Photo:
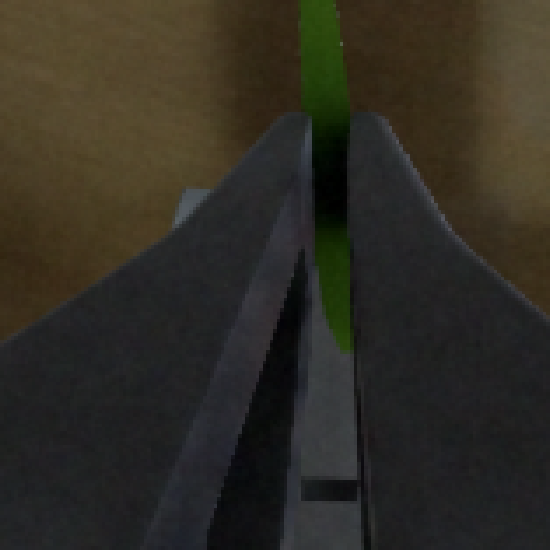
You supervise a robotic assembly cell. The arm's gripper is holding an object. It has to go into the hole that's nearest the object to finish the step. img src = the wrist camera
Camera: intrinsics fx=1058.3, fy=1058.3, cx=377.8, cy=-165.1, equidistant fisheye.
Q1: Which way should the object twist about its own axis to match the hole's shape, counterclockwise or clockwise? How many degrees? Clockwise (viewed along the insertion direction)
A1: Unclear from this view: probably between 18° clockwise and 11° counterclockwise. A closer look or another angle would help.
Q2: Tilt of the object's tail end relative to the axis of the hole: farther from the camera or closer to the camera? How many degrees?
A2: Closer, 5°
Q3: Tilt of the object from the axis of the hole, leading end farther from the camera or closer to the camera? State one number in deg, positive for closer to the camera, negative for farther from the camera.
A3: -5
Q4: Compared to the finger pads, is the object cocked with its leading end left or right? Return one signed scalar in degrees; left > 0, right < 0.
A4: -4
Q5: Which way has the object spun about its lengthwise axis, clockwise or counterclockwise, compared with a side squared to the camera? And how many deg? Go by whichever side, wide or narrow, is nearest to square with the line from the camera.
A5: Can't tell exactly from this view: somewhere between 19° clockwise and 10° counterclockwise. I'd look again from closer, or from another side.
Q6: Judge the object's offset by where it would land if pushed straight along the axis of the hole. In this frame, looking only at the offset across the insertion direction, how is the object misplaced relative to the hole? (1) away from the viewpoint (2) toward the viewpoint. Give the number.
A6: 1
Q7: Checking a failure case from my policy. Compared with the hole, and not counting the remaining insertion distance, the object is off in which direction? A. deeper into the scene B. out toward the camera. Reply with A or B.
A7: A
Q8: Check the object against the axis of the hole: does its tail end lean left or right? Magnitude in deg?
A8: Left, 6°
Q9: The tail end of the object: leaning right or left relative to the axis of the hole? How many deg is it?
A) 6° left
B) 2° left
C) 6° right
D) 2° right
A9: A
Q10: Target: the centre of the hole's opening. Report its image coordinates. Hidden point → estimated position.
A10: (329, 489)
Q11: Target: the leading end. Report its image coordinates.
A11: (349, 347)
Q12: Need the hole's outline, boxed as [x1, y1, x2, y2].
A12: [299, 477, 358, 502]
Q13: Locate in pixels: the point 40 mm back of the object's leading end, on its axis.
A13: (317, 83)
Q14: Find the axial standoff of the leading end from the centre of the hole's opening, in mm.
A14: 22.3 mm
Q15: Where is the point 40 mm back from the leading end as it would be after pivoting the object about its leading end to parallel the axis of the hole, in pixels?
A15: (355, 65)
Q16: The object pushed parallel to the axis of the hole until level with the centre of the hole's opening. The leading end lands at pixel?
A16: (346, 462)
